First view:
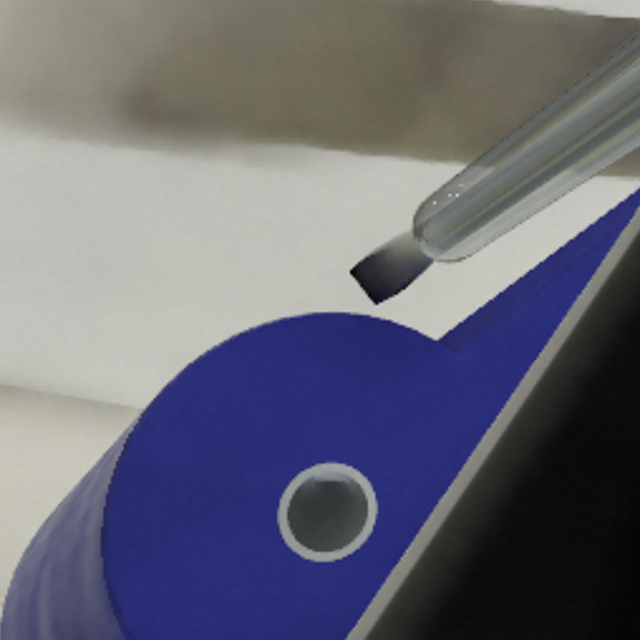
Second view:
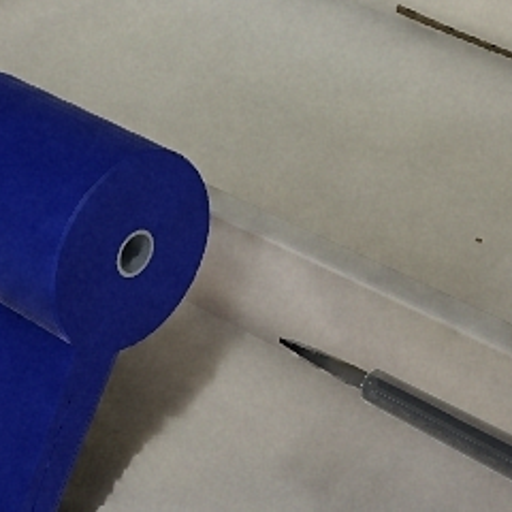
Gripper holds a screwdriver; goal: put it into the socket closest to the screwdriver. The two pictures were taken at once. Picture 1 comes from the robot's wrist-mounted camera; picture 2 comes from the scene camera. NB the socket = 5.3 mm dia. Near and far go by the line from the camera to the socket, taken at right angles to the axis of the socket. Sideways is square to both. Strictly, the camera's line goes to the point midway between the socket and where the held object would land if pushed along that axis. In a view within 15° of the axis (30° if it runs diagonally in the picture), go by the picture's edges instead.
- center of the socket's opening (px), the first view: x=328, y=511
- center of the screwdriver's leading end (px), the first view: x=365, y=286
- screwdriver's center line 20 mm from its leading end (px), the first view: x=481, y=203
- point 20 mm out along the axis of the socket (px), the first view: x=424, y=434
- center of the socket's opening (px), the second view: x=135, y=253
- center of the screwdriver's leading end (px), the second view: x=286, y=340
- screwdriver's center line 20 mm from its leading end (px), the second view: x=406, y=403
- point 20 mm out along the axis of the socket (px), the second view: x=249, y=313
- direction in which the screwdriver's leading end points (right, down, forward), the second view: [-0.70, -0.24, 0.68]
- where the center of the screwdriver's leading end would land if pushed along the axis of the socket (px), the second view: x=174, y=281
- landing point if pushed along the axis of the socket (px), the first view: x=276, y=375
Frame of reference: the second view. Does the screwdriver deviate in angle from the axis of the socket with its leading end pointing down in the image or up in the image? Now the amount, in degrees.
0 degrees
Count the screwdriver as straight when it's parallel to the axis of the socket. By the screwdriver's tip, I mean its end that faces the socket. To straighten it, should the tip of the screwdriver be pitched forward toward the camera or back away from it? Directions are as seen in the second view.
The tip should be pitched forward toward the camera.
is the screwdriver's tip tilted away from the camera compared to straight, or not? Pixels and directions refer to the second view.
yes
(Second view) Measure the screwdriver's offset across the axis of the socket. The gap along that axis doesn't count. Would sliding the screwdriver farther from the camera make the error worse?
Yes
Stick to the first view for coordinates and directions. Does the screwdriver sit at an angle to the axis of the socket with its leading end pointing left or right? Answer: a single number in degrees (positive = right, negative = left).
-2
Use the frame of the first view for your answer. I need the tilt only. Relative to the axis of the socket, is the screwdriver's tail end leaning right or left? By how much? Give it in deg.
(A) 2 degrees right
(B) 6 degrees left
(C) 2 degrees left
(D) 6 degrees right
A
